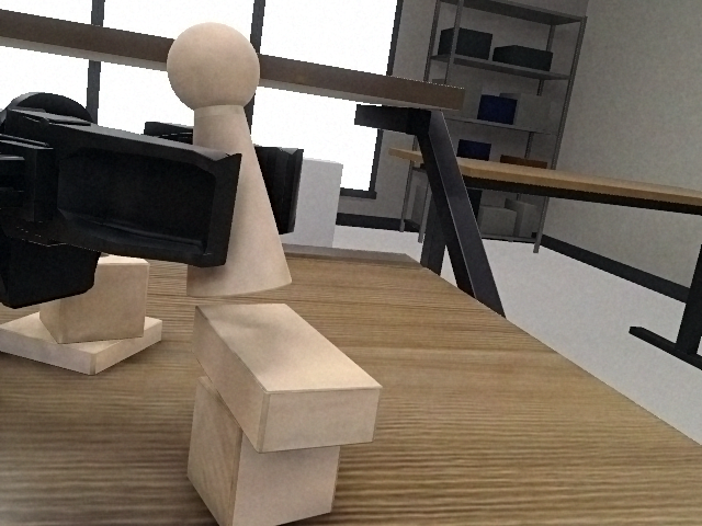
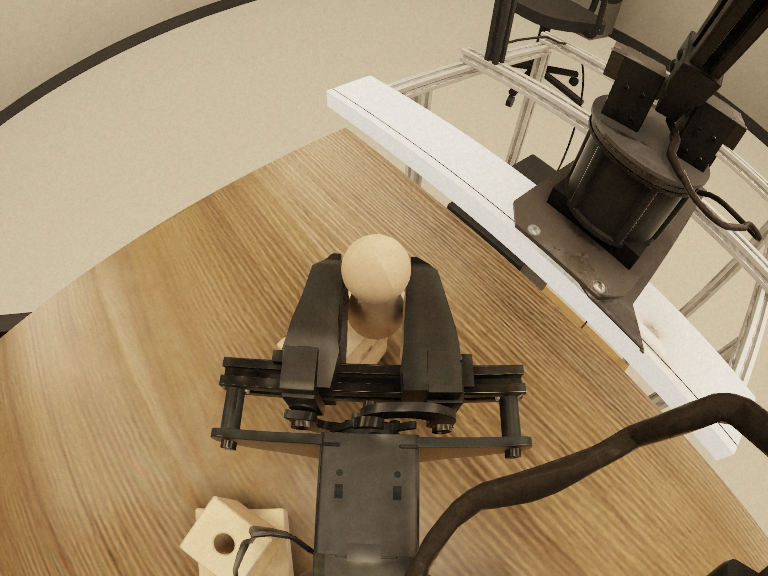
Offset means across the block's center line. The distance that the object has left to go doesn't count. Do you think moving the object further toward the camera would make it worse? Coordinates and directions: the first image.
Yes

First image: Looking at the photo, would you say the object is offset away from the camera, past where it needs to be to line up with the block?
No

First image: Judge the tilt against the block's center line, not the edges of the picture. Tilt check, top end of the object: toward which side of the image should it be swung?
Right

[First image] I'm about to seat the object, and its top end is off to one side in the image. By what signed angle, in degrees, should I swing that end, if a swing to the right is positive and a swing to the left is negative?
13°

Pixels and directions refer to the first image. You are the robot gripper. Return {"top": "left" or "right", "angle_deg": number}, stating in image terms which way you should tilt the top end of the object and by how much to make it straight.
{"top": "right", "angle_deg": 13}

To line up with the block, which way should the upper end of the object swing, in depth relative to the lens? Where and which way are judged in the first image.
Toward the lens

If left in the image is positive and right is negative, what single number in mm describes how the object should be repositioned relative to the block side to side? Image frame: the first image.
-10.8 mm

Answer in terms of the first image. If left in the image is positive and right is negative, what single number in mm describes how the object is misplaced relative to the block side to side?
+10.8 mm

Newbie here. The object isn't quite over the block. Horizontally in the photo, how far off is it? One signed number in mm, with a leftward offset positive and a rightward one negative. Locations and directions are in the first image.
+10.8 mm
